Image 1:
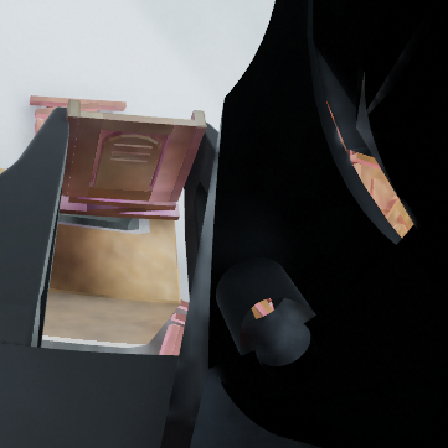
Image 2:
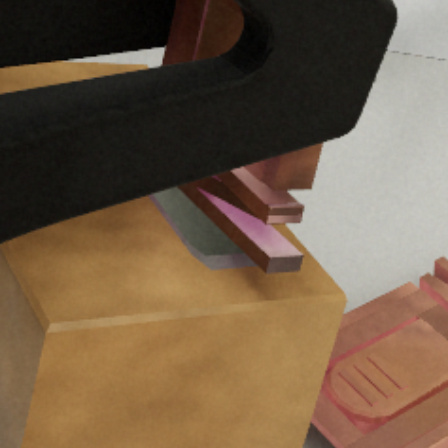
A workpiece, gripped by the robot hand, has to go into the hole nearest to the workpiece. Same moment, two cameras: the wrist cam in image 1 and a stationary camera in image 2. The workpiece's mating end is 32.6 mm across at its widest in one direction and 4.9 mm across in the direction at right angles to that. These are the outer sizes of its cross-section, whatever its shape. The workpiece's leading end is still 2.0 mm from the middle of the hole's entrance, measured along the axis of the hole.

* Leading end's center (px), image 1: (112, 210)
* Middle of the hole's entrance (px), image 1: (66, 207)
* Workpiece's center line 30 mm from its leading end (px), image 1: (133, 132)
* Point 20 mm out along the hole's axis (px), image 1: (81, 160)
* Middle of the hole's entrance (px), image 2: (173, 172)
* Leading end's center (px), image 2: (211, 205)
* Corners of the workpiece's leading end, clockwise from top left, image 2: (136, 147), (167, 147), (299, 271), (265, 273)
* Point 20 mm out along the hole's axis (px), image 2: (211, 19)
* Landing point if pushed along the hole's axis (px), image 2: (207, 220)
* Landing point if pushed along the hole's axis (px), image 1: (111, 214)
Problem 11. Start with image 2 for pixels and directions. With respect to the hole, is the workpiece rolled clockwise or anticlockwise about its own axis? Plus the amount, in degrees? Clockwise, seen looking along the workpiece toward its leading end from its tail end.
Anticlockwise, 2°
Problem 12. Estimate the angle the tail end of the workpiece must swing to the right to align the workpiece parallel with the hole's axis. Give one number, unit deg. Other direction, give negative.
1
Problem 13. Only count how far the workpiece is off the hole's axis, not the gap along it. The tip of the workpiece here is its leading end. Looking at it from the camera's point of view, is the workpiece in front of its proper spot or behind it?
front
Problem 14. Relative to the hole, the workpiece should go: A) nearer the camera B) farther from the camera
B
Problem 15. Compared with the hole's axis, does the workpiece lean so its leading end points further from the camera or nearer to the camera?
Nearer
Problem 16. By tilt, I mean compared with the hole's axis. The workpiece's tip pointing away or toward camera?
toward
